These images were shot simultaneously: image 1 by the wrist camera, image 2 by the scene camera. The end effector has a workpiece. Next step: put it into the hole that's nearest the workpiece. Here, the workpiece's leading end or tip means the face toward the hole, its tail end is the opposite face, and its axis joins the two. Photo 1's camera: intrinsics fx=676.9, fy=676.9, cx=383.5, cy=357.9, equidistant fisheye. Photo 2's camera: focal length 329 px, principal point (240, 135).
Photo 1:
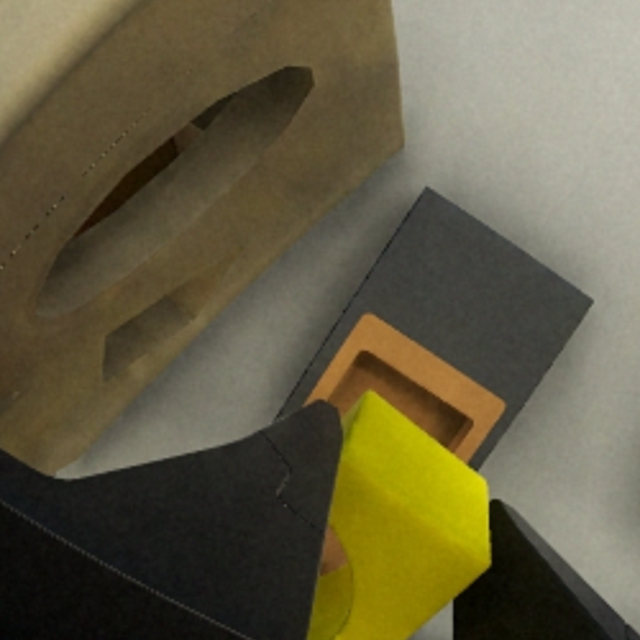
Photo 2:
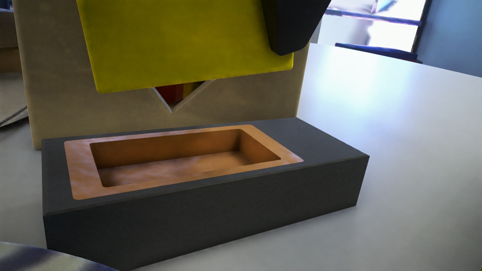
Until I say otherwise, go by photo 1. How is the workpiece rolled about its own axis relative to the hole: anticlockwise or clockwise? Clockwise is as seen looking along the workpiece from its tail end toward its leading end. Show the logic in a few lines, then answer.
Across its leading end, its midline runs from (275, 494) to (390, 578)
Matched to the hole, that would run from (270, 499) to (395, 573)
So it's rolled about 6° clockwise
Answer: Clockwise

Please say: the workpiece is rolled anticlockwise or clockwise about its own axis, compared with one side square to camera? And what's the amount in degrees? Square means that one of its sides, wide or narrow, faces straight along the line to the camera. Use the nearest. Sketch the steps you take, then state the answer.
Across its leading end, its midline runs from (275, 494) to (390, 578)
Square to the camera, that would run from (263, 516) to (404, 558)
So it's rolled about 23° clockwise
Answer: 23 deg clockwise

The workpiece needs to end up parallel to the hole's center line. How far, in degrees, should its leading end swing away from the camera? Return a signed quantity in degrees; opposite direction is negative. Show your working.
If it were straight, the workpiece would be seen about 24° from end-on
It's seen about 33° from end-on
Its tail end leans 33 - 24 = 9° further from the camera, so its leading end points nearer to the camera
Answer: 9

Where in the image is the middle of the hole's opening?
(347, 489)

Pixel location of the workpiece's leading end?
(333, 537)

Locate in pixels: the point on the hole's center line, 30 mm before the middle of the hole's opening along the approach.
(333, 536)

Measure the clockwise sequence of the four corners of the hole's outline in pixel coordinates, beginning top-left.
(361, 346), (476, 421), (336, 614), (230, 548)

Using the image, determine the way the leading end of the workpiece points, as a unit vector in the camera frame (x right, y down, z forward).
[0.09, -0.28, 0.96]

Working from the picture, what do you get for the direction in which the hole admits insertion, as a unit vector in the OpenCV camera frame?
[0.05, -0.13, 0.99]

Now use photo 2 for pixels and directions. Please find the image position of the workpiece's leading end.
(192, 67)

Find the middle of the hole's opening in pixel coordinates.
(187, 151)

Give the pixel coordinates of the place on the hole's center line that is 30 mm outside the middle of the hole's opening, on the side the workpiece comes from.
(192, 70)

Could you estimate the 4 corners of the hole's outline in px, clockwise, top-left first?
(88, 143), (240, 128), (282, 159), (102, 188)

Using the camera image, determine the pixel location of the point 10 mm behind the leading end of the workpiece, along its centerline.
(190, 37)

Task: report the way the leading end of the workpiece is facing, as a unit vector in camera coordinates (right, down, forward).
[0.00, 0.88, 0.48]

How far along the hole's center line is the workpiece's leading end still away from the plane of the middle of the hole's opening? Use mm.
30.9 mm

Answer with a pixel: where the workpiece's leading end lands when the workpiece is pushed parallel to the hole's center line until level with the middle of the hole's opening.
(188, 151)

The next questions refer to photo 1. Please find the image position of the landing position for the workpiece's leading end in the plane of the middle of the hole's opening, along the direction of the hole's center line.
(348, 489)
